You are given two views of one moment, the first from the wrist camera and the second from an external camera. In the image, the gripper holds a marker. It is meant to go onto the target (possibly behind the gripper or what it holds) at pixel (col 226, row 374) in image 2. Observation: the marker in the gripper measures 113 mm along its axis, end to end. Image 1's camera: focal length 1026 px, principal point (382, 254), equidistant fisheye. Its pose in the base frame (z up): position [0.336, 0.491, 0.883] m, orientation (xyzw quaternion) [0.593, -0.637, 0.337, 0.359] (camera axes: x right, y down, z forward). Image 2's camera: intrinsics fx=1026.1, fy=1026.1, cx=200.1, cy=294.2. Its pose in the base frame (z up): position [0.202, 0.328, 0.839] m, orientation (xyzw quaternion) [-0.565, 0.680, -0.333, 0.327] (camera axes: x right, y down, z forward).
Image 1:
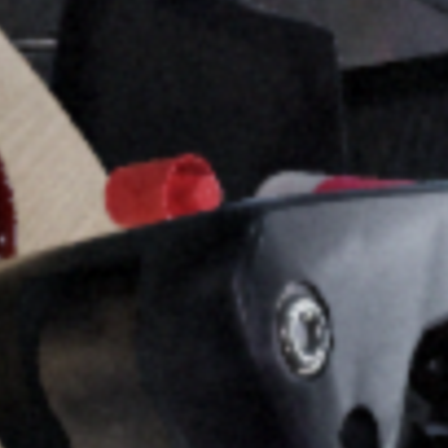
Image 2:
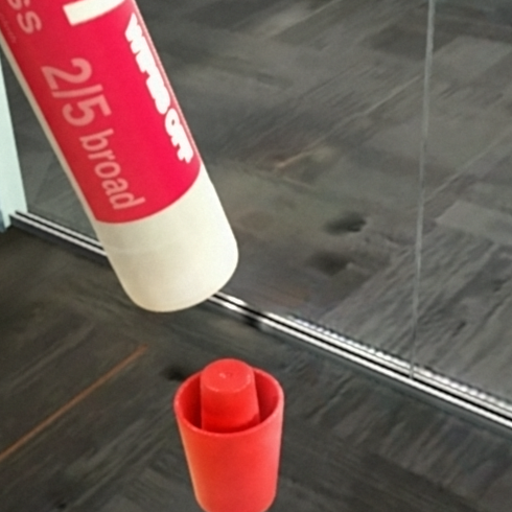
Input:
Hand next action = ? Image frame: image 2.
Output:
Tilt the marker's back end 15 degrees to the right and 7 degrees away from the viewer, pivoting on its leading end. Move the marker 5.7 mm to the right and 5.8 mm away from the viewer. Then push it straight on.
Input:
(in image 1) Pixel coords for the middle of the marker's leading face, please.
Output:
(283, 215)
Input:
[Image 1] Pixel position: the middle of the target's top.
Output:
(209, 194)
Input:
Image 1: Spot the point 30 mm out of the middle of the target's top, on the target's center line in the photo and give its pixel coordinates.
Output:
(316, 189)
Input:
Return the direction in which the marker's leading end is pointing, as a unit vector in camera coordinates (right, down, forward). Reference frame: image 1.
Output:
[-0.68, -0.10, 0.72]
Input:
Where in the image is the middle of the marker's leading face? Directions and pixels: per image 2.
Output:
(182, 270)
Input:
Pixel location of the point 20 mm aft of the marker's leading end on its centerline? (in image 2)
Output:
(134, 167)
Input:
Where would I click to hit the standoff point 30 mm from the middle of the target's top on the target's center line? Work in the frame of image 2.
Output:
(215, 222)
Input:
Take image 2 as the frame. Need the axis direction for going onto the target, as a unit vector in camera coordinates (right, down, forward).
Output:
[0.07, 0.82, 0.56]
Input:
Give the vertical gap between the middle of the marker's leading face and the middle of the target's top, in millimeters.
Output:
25.5 mm
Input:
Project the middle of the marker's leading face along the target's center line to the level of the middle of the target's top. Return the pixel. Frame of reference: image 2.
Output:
(194, 399)
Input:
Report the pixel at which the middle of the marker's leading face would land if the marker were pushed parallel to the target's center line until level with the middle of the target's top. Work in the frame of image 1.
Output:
(192, 218)
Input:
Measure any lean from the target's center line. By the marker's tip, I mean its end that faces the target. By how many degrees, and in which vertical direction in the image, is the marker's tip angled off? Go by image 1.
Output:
5° up
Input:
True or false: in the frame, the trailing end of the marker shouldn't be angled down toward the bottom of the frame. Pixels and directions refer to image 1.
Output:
True
